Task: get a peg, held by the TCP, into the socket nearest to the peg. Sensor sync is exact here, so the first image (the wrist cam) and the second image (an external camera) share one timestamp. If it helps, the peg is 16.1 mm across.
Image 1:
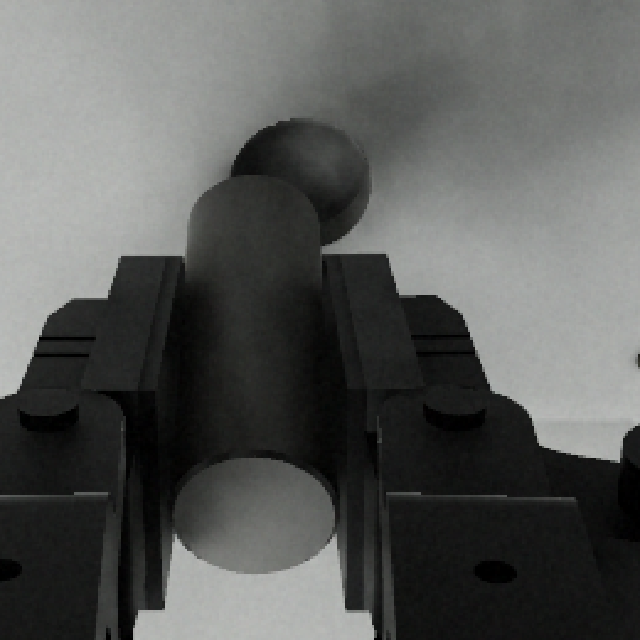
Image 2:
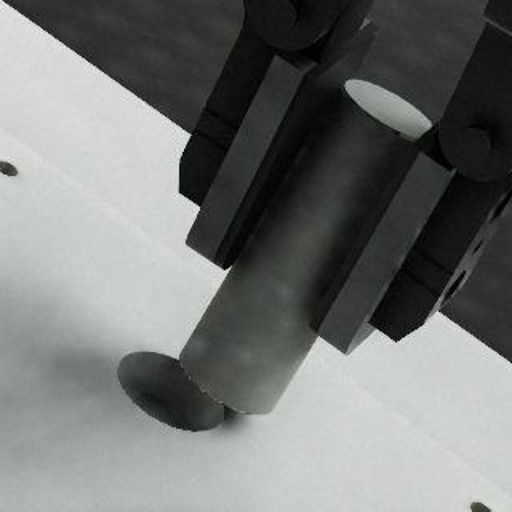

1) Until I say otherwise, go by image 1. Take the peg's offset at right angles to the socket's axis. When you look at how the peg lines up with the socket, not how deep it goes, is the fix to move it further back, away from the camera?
No

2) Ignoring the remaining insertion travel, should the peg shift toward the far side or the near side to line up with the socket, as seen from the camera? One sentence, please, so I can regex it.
It should shift toward the near side.

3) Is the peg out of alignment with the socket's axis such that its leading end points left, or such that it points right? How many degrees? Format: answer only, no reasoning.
Left, 1°

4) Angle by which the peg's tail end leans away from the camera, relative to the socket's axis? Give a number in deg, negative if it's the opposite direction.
10

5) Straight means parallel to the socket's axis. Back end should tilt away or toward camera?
toward

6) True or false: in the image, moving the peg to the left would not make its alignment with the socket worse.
False

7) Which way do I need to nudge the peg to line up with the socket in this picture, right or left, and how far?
Right, 5.7 mm
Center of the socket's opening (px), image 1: [300, 186]
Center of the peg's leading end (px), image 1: [253, 228]
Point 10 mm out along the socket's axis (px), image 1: [301, 217]
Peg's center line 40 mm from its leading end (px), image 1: [253, 450]
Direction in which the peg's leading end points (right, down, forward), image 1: [0.04, -0.55, 0.83]
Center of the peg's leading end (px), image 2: [225, 384]
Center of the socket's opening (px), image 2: [171, 390]
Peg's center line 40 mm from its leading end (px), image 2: [359, 162]
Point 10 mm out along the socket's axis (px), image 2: [199, 339]
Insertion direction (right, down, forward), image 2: [-0.41, 0.76, 0.50]
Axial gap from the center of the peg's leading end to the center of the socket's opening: 3.8 mm
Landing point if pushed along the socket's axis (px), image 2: [214, 403]
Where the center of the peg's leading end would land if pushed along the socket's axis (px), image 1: [253, 216]

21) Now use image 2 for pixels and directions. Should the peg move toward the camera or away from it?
toward

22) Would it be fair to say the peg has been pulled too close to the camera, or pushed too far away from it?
pushed
